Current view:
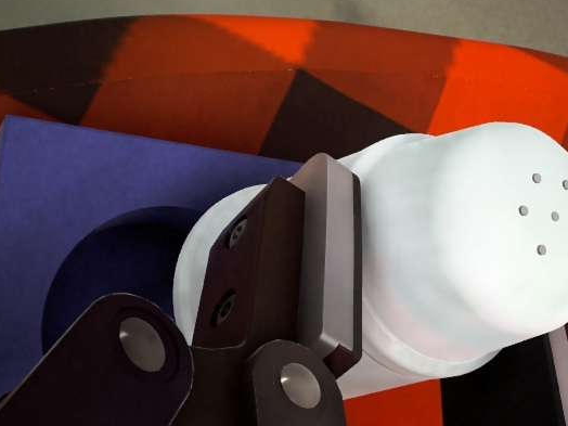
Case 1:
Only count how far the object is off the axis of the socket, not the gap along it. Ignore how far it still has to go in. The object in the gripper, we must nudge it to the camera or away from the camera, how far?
To the camera, 19 mm.
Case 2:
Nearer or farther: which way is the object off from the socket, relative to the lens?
Farther
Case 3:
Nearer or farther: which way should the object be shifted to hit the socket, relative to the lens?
Nearer
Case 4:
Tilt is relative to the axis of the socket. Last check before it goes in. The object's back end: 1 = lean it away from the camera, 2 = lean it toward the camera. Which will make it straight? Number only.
2
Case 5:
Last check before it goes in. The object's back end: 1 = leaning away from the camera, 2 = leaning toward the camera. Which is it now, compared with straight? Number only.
1
